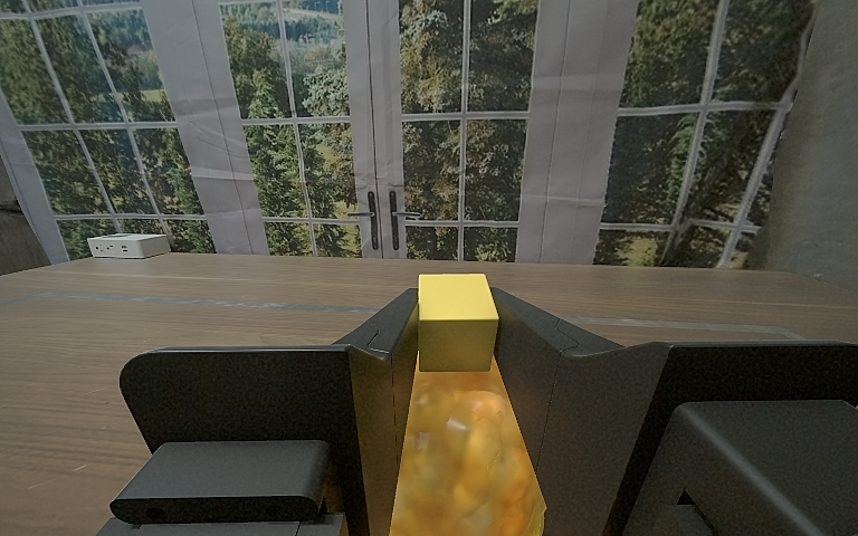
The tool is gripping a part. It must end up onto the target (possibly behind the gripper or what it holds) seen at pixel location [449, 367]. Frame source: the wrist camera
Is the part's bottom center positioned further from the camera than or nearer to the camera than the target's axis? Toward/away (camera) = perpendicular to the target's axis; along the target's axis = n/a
further
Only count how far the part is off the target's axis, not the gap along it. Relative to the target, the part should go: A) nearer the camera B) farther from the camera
A
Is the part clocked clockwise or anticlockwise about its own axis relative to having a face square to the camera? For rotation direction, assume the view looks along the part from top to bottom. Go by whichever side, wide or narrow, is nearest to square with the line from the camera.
anticlockwise
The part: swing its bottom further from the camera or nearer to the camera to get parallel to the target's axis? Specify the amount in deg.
15.4° nearer
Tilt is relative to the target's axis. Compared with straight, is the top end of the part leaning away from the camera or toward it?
Toward
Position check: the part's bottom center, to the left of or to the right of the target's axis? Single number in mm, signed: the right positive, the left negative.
1
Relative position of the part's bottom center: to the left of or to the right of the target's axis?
right
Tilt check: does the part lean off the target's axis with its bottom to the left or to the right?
left
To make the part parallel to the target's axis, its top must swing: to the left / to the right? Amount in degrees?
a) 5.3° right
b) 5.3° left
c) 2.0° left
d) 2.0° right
c
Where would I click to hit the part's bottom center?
(451, 345)
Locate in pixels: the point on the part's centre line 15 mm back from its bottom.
(453, 315)
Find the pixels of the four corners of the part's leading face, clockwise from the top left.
(419, 323), (479, 322), (490, 372), (418, 373)
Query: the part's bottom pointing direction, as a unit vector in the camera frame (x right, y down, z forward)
[0.00, 0.84, 0.54]
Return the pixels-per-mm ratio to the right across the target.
2.7
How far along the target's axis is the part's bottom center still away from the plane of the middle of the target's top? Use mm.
6 mm
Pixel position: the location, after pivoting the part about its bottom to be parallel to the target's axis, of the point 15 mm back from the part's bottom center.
(452, 309)
